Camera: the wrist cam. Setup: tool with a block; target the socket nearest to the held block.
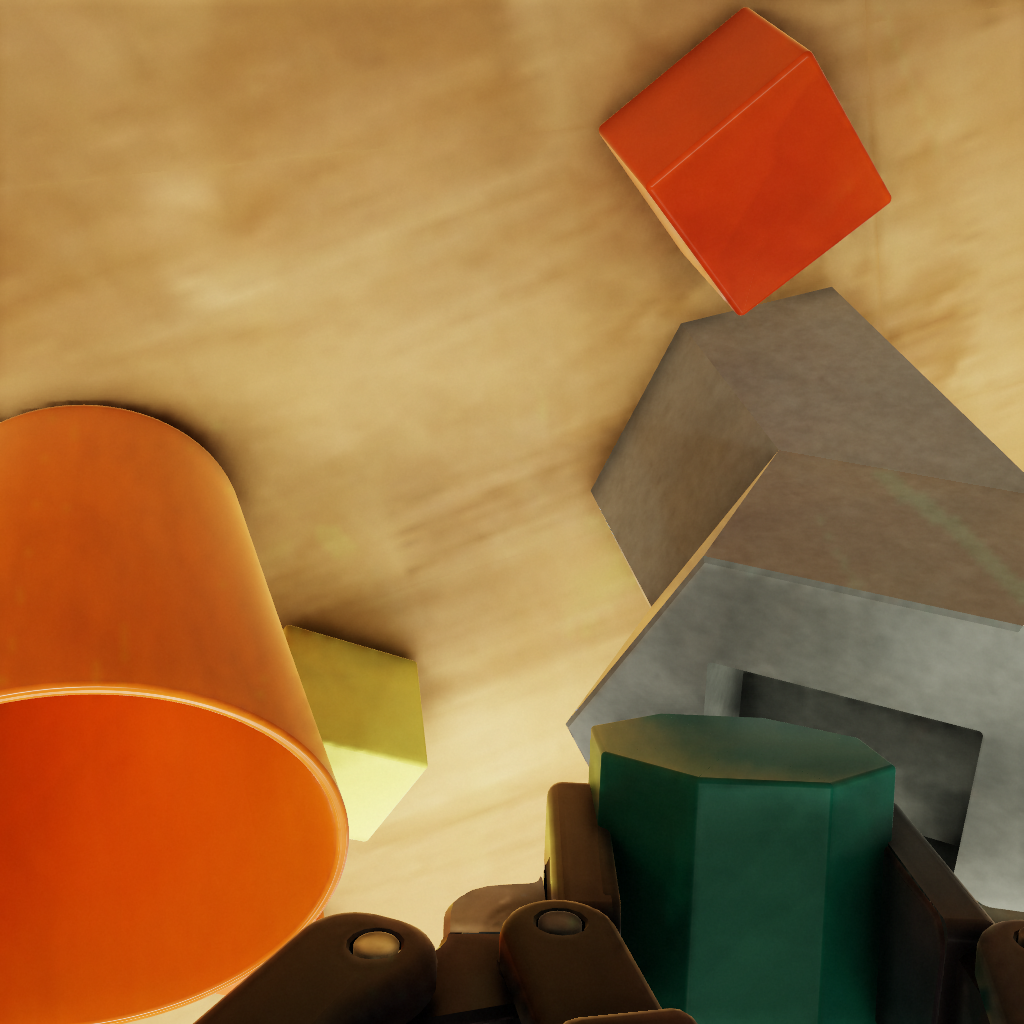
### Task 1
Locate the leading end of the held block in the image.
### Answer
(803, 858)
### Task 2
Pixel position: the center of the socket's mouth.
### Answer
(824, 802)
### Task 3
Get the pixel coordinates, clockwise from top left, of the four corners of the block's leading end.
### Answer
(755, 715), (870, 739), (854, 1011), (741, 967)
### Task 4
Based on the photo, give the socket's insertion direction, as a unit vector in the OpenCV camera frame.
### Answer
[0.45, -0.42, 0.79]
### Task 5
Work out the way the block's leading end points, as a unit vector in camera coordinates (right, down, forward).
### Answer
[0.71, 0.01, 0.70]
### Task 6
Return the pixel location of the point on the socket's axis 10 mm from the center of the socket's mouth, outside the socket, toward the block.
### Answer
(807, 845)
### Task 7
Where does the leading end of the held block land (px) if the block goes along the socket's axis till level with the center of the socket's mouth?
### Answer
(824, 803)
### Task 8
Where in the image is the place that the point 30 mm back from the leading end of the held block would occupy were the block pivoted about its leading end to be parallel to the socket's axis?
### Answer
(741, 1017)
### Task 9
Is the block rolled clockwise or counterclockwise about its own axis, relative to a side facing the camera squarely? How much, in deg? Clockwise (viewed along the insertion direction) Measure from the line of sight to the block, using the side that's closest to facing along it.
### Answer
clockwise, 31 degrees
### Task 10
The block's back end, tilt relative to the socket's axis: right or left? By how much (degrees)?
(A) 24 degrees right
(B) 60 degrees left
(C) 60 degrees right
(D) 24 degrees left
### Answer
D
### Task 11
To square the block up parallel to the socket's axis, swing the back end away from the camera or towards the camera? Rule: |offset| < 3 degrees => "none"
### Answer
away
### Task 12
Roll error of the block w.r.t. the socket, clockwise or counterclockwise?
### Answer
counterclockwise
